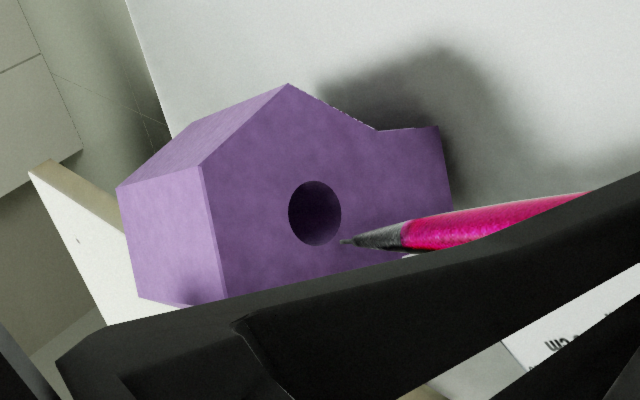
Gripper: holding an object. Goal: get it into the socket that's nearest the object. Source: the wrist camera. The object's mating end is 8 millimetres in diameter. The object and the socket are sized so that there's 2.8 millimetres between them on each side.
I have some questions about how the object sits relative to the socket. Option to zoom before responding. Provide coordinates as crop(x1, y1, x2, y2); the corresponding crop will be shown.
crop(280, 150, 530, 400)
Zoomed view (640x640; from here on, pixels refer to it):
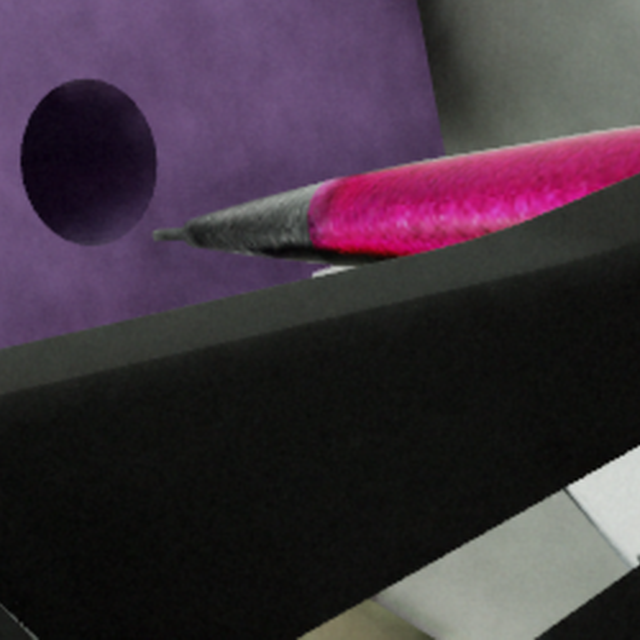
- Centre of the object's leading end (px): (156, 235)
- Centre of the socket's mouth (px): (90, 162)
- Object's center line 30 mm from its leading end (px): (435, 215)
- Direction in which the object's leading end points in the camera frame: [-0.60, 0.10, 0.79]
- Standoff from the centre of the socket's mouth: 0.8 mm
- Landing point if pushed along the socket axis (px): (150, 235)
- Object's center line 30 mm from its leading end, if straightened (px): (428, 227)
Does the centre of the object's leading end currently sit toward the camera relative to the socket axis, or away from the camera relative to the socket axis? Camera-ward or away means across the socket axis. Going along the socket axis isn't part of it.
Away
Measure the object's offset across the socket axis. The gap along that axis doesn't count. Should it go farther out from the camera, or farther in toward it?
Farther in toward the camera, 5.6 mm.
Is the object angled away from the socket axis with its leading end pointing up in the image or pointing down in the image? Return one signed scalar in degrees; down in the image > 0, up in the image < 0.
1.5
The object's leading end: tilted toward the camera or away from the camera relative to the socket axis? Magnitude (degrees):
Toward, 1.5°
